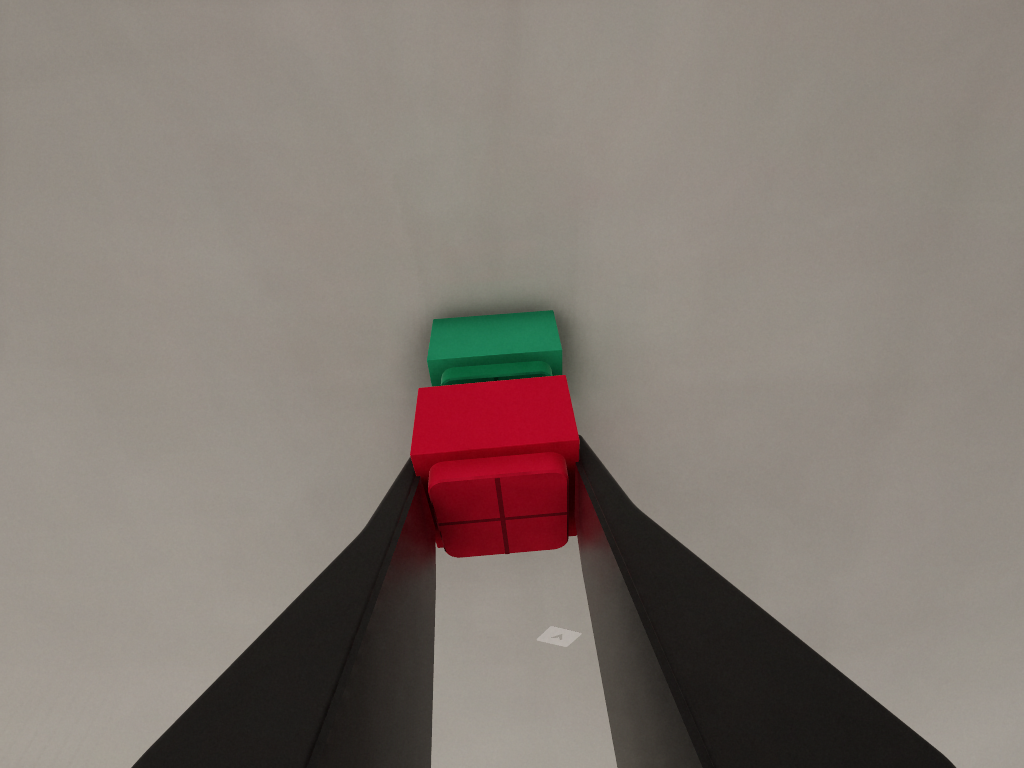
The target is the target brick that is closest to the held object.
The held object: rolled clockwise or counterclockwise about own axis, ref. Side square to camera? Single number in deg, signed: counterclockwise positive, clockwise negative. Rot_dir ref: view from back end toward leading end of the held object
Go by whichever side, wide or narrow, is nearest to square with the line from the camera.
3
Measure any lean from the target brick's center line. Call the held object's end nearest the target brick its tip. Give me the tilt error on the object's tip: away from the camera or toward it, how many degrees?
Toward the camera, 4°
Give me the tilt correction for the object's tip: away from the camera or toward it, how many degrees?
Away from the camera, 4°
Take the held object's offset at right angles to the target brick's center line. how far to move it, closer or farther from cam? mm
farther, 1 mm
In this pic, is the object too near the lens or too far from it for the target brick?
Too near
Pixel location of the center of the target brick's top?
[500, 419]
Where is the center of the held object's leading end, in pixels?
[498, 432]
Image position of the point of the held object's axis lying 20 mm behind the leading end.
[501, 502]
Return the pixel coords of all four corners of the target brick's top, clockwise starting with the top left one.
[437, 379], [554, 371], [555, 454], [452, 462]
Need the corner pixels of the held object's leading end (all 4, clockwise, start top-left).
[418, 387], [565, 374], [565, 470], [441, 481]
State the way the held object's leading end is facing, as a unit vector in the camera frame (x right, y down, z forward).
[-0.06, -0.65, 0.76]
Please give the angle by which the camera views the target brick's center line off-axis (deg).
41°
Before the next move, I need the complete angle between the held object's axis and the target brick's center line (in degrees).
4°
